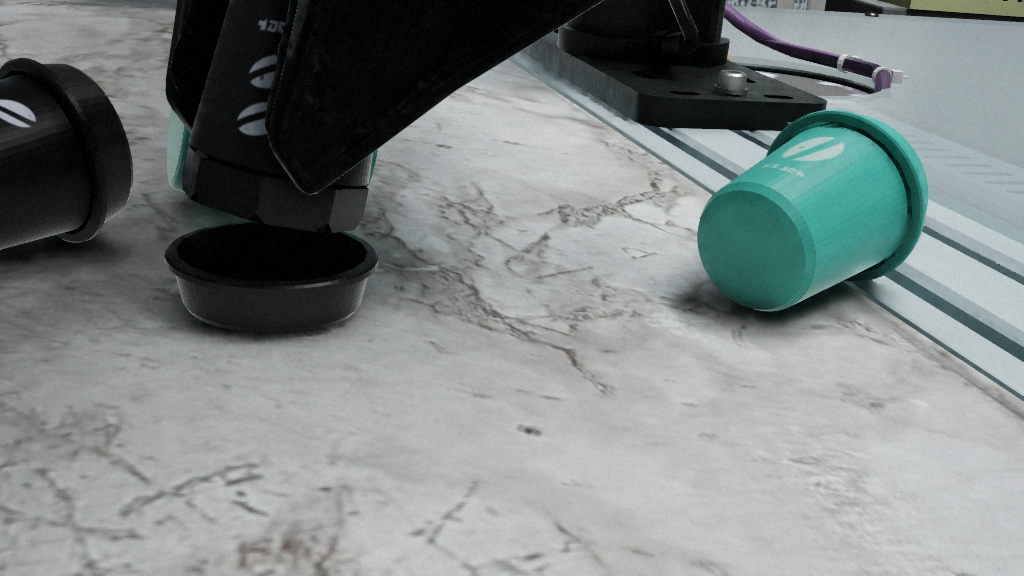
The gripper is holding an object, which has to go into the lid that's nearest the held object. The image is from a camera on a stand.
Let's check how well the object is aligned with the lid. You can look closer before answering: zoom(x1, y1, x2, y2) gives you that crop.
zoom(60, 50, 460, 450)
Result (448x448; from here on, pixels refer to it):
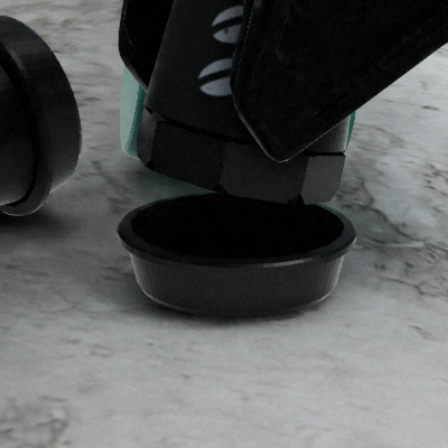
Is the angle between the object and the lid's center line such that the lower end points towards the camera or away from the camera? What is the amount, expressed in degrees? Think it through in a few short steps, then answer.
If it were straight, the object would be seen about 74° from end-on
It's seen about 80° from end-on
Its rear end leans 80 - 74 = 6° away from the camera, so its lower end points towards the camera
So: 6° towards
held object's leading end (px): (235, 176)
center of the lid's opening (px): (239, 224)
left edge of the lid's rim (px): (130, 222)
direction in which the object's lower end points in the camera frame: [-0.25, 0.95, 0.20]
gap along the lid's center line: 7.6 mm
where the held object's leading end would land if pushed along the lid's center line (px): (234, 224)
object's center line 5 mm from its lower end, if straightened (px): (235, 145)
